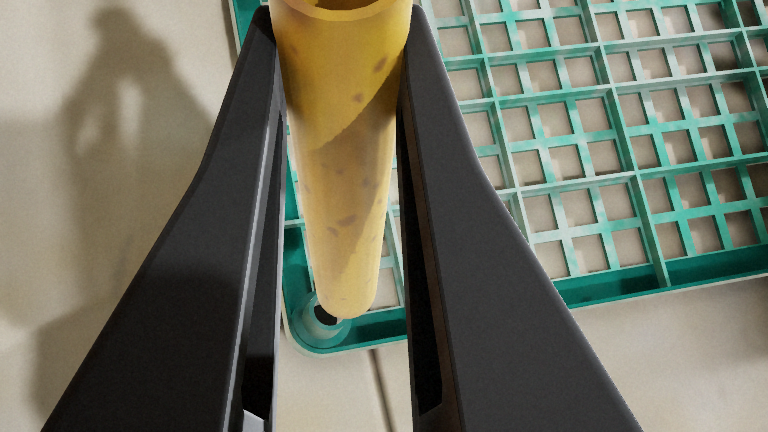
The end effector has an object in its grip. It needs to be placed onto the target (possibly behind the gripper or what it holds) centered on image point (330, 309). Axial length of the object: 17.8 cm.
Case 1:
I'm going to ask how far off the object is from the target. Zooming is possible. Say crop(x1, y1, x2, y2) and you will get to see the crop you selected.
crop(290, 230, 420, 360)
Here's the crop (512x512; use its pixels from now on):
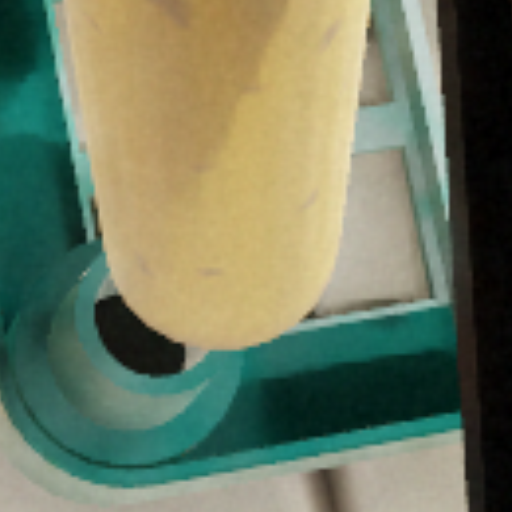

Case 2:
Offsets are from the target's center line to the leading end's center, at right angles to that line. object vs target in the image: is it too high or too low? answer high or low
high

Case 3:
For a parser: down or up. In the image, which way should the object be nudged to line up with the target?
down

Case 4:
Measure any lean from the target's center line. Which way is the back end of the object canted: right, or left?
It's canted left.

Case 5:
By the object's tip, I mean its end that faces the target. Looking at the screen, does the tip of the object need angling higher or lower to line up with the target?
Higher

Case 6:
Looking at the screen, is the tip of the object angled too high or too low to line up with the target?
Too low

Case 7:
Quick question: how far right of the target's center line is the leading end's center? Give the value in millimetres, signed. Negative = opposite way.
0.6

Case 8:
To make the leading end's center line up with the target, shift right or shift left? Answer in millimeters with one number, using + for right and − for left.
-0.6
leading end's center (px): (222, 234)
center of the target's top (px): (157, 313)
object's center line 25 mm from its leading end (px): (220, 156)
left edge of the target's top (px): (74, 311)
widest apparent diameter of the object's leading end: 236 px
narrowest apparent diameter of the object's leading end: 228 px
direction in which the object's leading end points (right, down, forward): [-0.04, 0.32, 0.95]
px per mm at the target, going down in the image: 10.6

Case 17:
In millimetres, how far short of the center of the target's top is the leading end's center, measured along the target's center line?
Unclear from nearly end-on: probably 27 to 59 mm. A side view would help.
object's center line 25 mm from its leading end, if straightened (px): (270, 173)
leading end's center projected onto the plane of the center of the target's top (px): (164, 306)
